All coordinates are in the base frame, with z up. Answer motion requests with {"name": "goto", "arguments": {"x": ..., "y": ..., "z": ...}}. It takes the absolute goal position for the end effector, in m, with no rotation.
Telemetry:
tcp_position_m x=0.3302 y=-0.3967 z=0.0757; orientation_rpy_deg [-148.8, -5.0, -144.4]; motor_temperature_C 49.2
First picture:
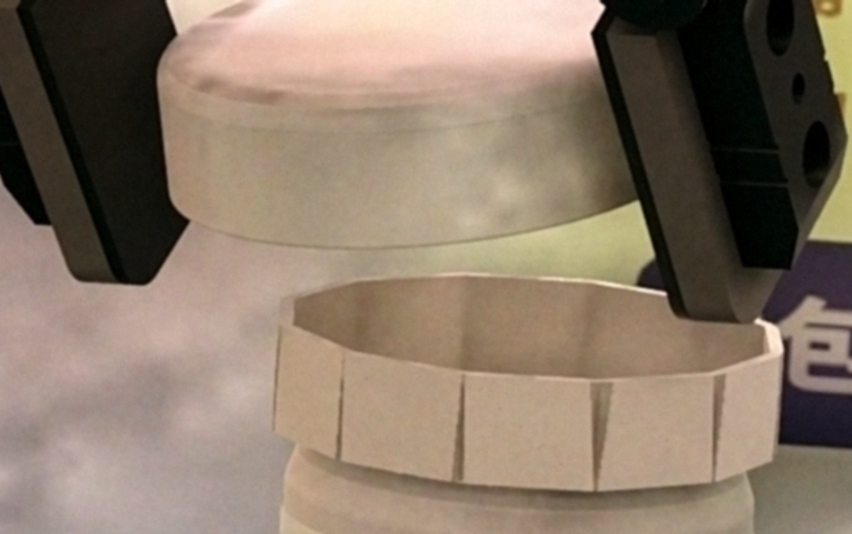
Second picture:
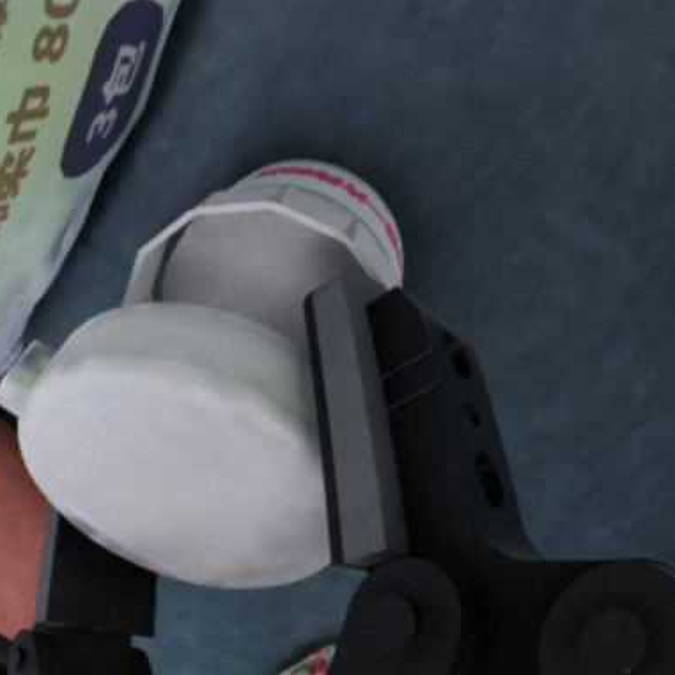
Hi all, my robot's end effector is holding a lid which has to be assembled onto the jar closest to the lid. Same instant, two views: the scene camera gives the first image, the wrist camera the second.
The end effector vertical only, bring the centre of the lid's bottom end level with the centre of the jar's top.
{"name": "goto", "arguments": {"x": 0.3302, "y": -0.3967, "z": 0.0606}}
